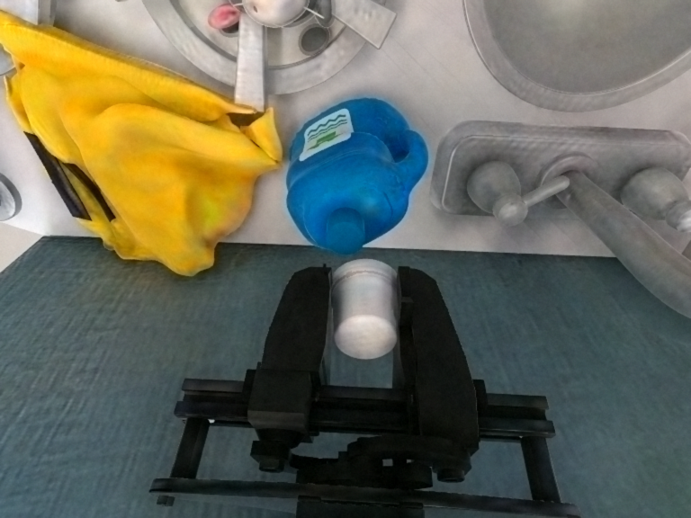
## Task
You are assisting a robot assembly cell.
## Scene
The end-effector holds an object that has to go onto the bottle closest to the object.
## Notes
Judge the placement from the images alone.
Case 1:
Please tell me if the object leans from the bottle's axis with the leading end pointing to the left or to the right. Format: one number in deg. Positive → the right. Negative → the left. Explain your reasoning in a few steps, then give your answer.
Leading end at [365, 287]
20 mm back along its center line: [365, 329]
If it were straight, that would be at [367, 329]
The difference has a component of 1.9 px to the left
At about 3.3 px/mm, that's 1.9 / 3.3 = 0.6 mm
Its rear end leans asin(0.6 / 20) = 2° that way, so its leading end points to the right
So: +2

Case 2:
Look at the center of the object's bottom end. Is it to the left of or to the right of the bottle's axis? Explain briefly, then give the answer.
Leading end at [365, 287], bottle at [345, 239]
Gap along the axis ≈ 24.6 mm
Pushed straight on, it lands at [362, 247]
Its miss has a component of 17.0 px to the right
Scale that way ≈ 2.53 px/mm
Offset = 17.0 / 2.53 = 6.7 mm
So: Right

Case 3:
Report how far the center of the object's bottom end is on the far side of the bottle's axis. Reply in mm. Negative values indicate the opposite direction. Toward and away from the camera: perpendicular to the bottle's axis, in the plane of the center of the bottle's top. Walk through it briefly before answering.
Leading end at [365, 287], bottle at [345, 239]
Gap along the axis ≈ 24.6 mm
Pushed straight on, it lands at [362, 247]
Its miss has a component of 8.6 px further from the camera
Scale that way ≈ 2.12 px/mm
Offset = 8.6 / 2.12 = 4.1 mm
So: +4.1
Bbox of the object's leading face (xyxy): [329, 257, 401, 313]
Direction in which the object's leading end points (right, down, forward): [0.03, -0.58, 0.81]
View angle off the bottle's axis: 32°
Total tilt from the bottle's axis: 2°
